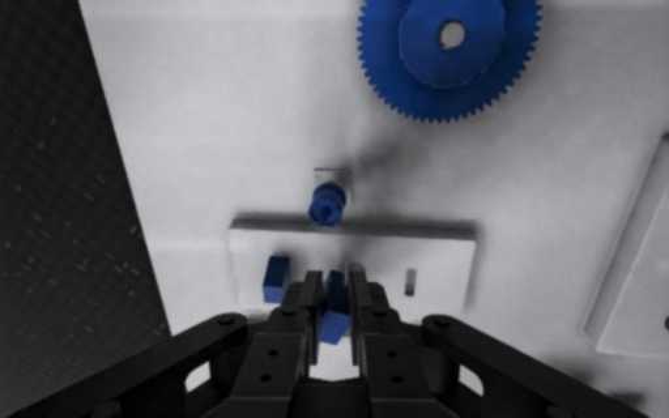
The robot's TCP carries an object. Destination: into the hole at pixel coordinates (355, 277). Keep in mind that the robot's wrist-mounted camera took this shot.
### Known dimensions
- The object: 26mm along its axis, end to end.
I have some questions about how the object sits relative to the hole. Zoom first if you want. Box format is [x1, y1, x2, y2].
[280, 220, 420, 360]
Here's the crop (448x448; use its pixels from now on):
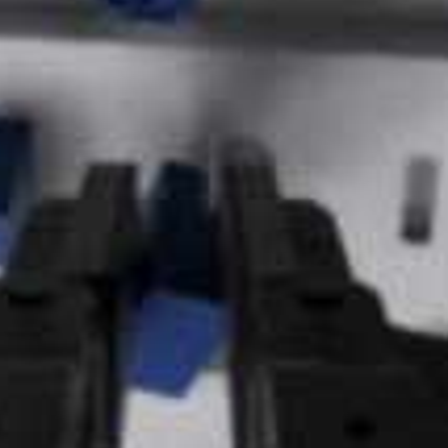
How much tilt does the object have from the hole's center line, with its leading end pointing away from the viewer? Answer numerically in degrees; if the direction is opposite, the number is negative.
-8
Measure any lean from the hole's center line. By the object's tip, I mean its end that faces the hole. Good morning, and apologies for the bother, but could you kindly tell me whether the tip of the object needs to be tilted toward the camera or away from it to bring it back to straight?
Away
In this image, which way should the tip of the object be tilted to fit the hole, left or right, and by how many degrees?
Right, 6 degrees
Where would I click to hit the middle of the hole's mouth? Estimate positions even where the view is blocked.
(242, 185)
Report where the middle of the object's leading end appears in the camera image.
(170, 202)
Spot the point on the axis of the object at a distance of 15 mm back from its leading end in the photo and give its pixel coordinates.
(168, 281)
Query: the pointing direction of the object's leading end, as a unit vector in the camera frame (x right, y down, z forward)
[0.01, -0.58, 0.81]
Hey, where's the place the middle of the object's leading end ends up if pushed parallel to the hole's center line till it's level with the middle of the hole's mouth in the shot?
(175, 176)
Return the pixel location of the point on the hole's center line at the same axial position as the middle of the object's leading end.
(240, 211)
